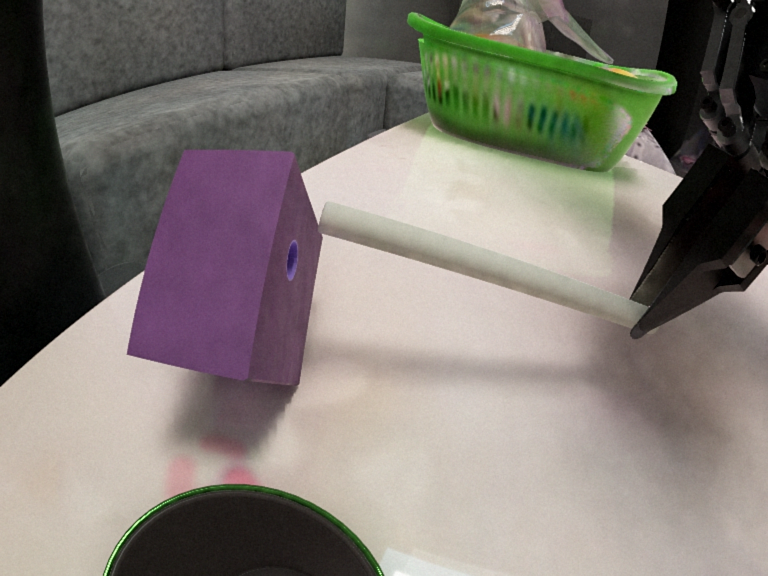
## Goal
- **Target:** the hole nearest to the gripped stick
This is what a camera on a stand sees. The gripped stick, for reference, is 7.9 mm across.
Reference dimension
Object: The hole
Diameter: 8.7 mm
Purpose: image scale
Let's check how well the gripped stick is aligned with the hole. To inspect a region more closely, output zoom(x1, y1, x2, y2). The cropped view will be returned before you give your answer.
zoom(230, 90, 430, 290)
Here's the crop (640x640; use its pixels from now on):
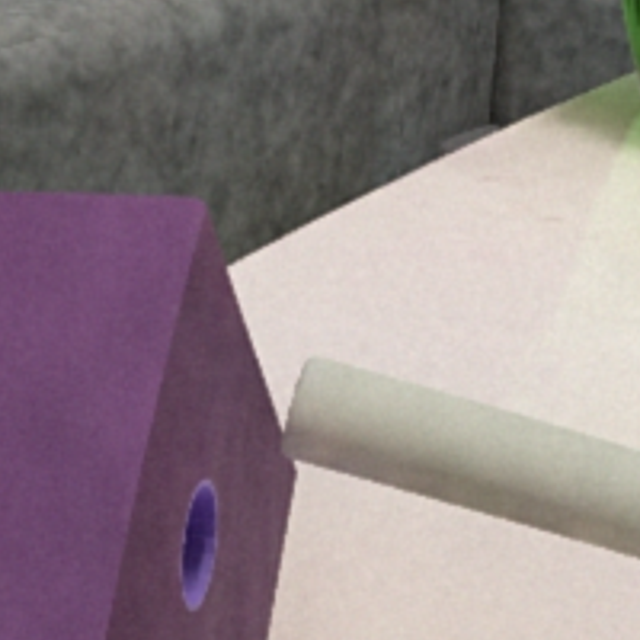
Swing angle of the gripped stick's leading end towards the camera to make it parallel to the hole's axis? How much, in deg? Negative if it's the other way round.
-6
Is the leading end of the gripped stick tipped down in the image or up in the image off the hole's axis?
Up
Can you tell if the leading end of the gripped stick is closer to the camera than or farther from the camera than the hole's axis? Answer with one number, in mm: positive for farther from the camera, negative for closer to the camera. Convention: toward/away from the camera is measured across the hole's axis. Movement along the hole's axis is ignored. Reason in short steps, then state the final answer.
Leading end at (294, 404), hole at (200, 544)
Gap along the axis ≈ 5.1 mm
Pushed straight in, it lands at (228, 398)
Its miss has a component of 12.6 px farther from the camera
Scale that way ≈ 3.43 px/mm
Offset = 12.6 / 3.43 = 3.7 mm
So: 3.7
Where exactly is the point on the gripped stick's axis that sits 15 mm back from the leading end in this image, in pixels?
(487, 459)
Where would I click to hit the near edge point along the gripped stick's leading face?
(289, 402)
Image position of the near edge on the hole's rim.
(183, 547)
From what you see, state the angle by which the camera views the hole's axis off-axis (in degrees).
75
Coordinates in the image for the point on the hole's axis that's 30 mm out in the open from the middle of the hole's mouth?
(614, 591)
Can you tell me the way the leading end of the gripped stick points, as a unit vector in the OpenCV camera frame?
[-0.96, -0.27, -0.11]
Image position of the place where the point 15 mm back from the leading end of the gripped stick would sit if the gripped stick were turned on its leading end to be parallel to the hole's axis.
(495, 425)
